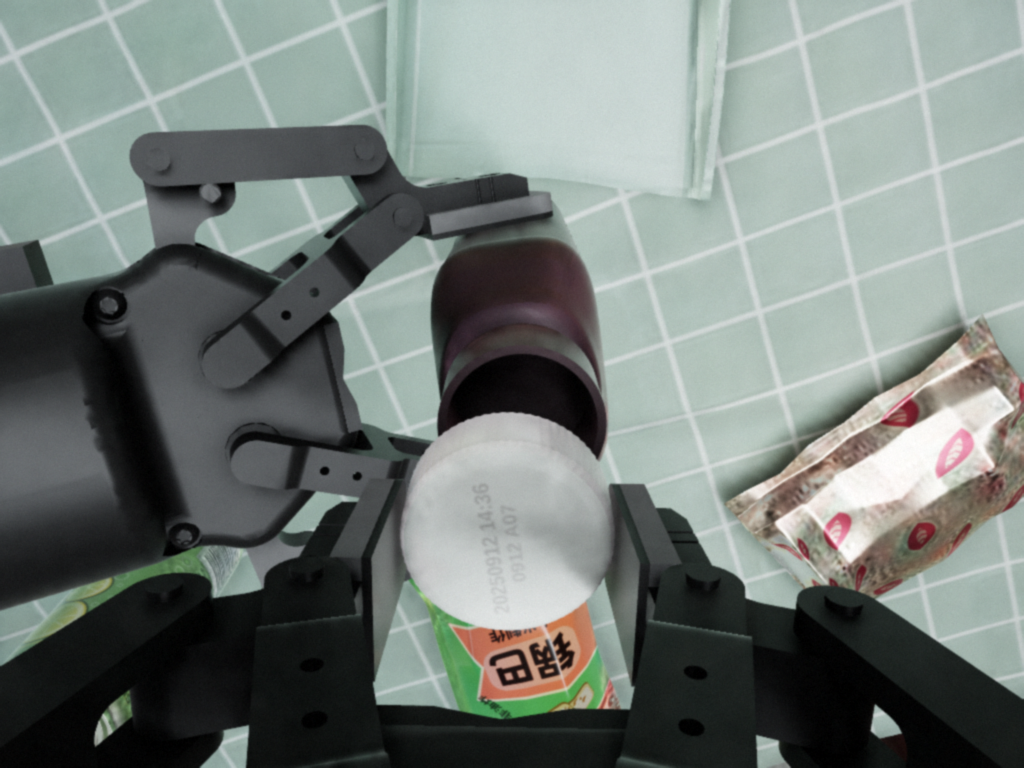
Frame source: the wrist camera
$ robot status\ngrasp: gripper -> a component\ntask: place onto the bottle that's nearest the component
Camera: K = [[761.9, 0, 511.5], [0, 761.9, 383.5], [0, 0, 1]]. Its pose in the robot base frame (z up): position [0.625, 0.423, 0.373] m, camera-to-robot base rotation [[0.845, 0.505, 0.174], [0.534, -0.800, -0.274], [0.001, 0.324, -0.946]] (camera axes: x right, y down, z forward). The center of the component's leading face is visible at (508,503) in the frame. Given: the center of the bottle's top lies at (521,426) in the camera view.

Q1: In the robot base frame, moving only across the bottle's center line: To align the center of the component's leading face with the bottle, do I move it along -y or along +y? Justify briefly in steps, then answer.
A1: Move right ≈ 2.9 mm, along [0.84, 0.54, 0.00]
Move farther from the camera ≈ -15.8 mm, along [0.54, -0.84, 0.00]
y: 2.9 × 0.54 + -15.8 × -0.84 = 14.8 mm
Answer: +y
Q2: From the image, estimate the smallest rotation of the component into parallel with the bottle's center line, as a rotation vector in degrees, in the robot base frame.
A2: [-2, 0, 0]
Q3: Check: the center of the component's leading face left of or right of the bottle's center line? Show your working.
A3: Leading end at (508,503), bottle at (521,426)
Gap along the axis ≈ 3.4 mm
Pushed straight on, it lands at (508,496)
Its miss has a component of 13.8 px left
Scale that way ≈ 4.8 px/mm
Offset = 13.8 / 4.8 = 2.9 mm
Answer: left
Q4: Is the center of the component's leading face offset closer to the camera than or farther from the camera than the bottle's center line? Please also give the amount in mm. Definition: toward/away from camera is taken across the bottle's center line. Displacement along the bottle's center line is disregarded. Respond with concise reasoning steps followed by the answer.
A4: Leading end at (508,503), bottle at (521,426)
Gap along the axis ≈ 3.4 mm
Pushed straight on, it lands at (508,496)
Its miss has a component of 69.4 px farther from the camera
Scale that way ≈ 4.39 px/mm
Offset = 69.4 / 4.39 = 15.8 mm
Answer: farther, 15.8 mm
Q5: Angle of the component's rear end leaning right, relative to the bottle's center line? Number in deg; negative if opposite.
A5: -1
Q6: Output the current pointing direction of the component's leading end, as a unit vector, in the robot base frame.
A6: [0.00, 0.03, -1.00]
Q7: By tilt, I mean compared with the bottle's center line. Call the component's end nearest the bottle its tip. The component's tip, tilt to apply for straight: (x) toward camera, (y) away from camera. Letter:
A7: y
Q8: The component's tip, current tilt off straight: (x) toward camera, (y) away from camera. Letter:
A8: x
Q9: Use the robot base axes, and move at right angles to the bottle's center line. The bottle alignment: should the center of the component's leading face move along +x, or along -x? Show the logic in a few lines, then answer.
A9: Move right ≈ 2.9 mm, along [0.84, 0.54, 0.00]
Move farther from the camera ≈ -15.8 mm, along [0.54, -0.84, 0.00]
x: 2.9 × 0.84 + -15.8 × 0.54 = -6.1 mm
Answer: -x
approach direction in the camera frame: [0.00, -0.32, 0.95]
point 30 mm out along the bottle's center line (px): (524,494)
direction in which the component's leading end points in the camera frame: [0.01, -0.35, 0.94]
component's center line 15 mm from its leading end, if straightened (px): (508,541)
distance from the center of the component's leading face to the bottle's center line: 16.1 mm
